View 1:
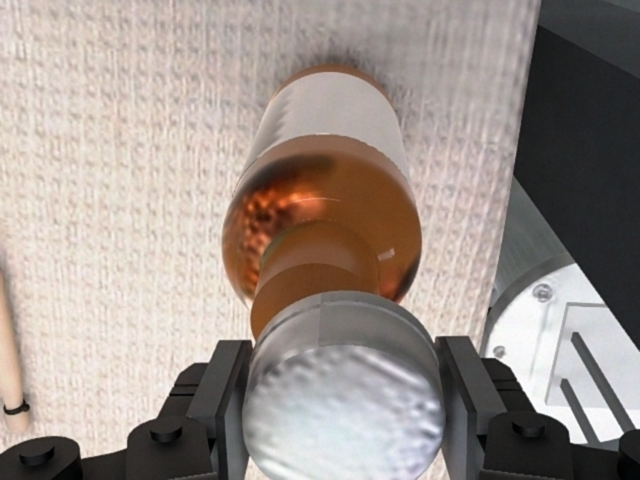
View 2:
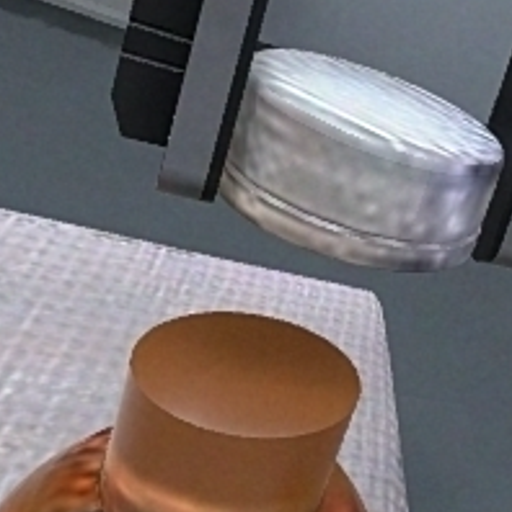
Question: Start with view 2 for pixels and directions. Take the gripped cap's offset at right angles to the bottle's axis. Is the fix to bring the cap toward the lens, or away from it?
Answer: Toward the lens, 7.0 mm.
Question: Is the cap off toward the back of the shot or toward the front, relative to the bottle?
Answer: Toward the back
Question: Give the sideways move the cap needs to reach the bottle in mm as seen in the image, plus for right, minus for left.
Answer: -5.3 mm
